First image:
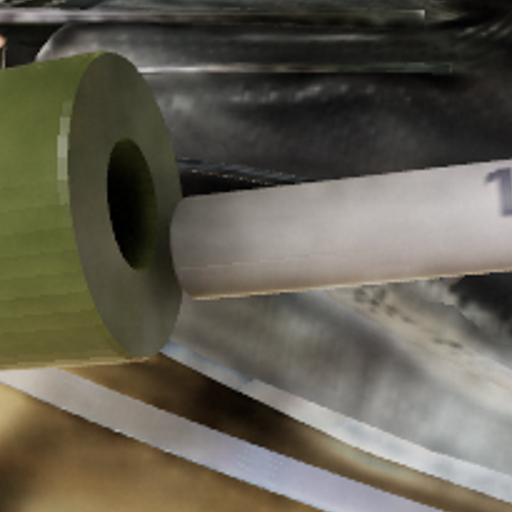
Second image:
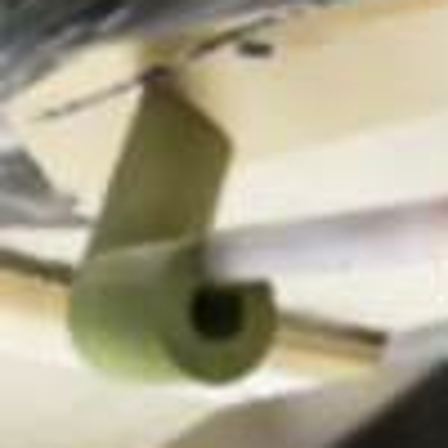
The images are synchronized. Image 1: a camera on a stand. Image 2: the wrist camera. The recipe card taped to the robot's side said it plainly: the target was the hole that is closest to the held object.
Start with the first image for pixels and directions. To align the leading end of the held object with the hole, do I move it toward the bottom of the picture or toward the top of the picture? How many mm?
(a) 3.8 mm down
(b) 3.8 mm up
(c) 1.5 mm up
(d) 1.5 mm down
b
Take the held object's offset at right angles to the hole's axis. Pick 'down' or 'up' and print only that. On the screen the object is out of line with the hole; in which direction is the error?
down
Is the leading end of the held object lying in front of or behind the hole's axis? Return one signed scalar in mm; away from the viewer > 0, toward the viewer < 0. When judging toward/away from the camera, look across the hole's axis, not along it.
7.7
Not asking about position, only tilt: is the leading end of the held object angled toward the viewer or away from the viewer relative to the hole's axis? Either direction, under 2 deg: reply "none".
none
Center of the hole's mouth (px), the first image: (133, 204)
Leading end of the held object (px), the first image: (186, 248)
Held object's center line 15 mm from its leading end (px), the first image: (372, 229)
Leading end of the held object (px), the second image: (223, 255)
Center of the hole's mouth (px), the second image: (217, 311)
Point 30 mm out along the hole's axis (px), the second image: (347, 302)
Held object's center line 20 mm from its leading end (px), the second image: (308, 245)
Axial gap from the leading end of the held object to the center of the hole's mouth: 1.0 mm
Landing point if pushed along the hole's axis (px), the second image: (219, 255)
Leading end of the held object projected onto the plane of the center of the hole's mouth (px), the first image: (174, 250)
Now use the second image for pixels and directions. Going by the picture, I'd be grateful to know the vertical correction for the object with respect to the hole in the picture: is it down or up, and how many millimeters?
Down, 8.5 mm
